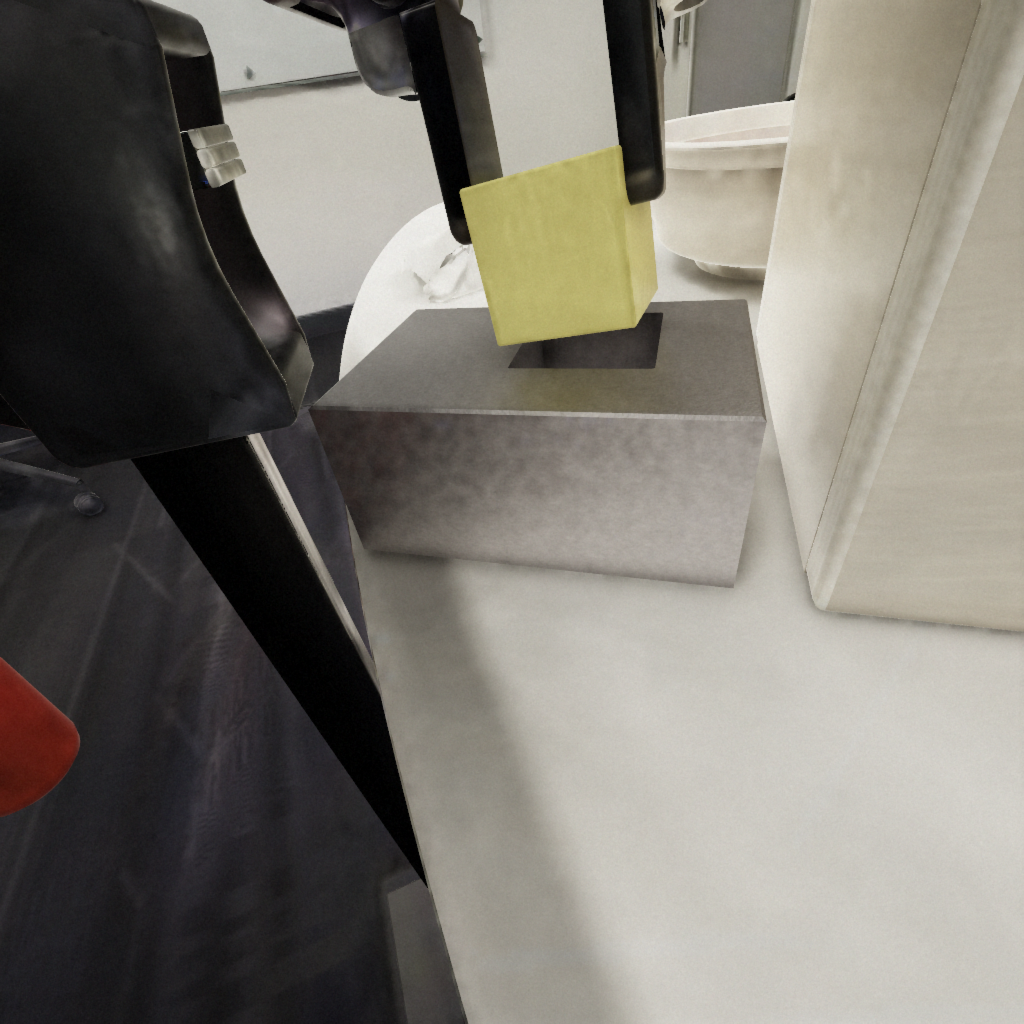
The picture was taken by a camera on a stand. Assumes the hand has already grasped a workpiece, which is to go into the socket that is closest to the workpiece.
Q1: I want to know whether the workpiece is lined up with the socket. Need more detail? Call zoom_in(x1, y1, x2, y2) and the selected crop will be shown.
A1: zoom_in(460, 70, 800, 410)
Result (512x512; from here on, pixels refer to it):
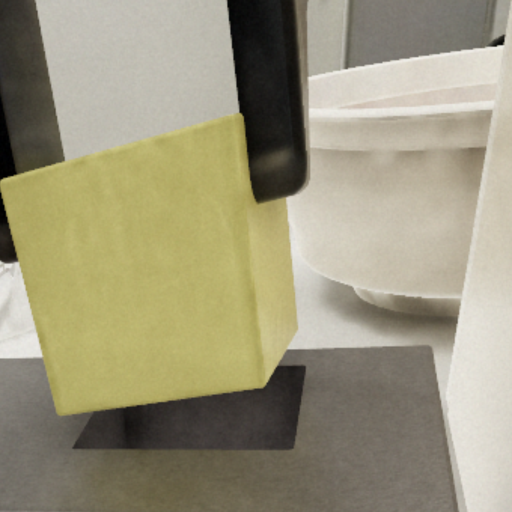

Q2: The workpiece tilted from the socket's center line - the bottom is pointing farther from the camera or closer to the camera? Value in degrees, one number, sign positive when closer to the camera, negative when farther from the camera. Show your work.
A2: If it were straight, the workpiece would be seen about 70° from end-on
It's seen about 77° from end-on
Its rear end leans 77 - 70 = 7° farther from the camera, so its bottom points closer to the camera
Answer: 7

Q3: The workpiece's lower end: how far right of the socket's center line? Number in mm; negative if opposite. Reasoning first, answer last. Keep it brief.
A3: Bottom at [182, 372], socket at [195, 404]
Gap along the axis ≈ 5.6 mm
Pushed straight in, it lands at [184, 408]
Its miss has a component of 11.6 px left
Scale that way ≈ 6.57 px/mm
Offset = 11.6 / 6.57 = 1.8 mm
Answer: -1.8

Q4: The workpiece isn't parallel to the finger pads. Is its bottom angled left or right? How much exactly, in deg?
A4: 0 degrees

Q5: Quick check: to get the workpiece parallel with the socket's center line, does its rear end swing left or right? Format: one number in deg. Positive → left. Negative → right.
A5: -7

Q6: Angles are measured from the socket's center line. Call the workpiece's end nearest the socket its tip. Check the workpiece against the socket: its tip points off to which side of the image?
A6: Right

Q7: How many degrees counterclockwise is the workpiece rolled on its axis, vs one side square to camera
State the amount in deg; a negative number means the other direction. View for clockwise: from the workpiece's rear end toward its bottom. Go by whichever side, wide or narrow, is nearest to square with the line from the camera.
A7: -17

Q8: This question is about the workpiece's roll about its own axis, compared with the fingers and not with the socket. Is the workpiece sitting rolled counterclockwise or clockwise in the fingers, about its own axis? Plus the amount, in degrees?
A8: clockwise, 5 degrees

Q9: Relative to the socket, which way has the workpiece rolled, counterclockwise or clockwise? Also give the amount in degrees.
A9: clockwise, 4 degrees

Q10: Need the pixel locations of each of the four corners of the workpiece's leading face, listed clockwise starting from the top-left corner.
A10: [55, 417], [120, 361], [299, 331], [265, 388]

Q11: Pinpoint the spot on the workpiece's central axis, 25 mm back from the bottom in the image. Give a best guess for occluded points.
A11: [151, 183]

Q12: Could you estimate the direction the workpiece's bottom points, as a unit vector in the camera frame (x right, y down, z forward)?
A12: [0.23, 0.83, 0.50]

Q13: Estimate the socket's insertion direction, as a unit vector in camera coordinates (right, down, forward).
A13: [0.12, 0.77, 0.63]

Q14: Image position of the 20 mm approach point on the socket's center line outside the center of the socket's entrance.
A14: [191, 265]

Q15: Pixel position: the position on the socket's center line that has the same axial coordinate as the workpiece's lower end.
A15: [194, 368]

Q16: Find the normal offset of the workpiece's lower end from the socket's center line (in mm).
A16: 2.2 mm
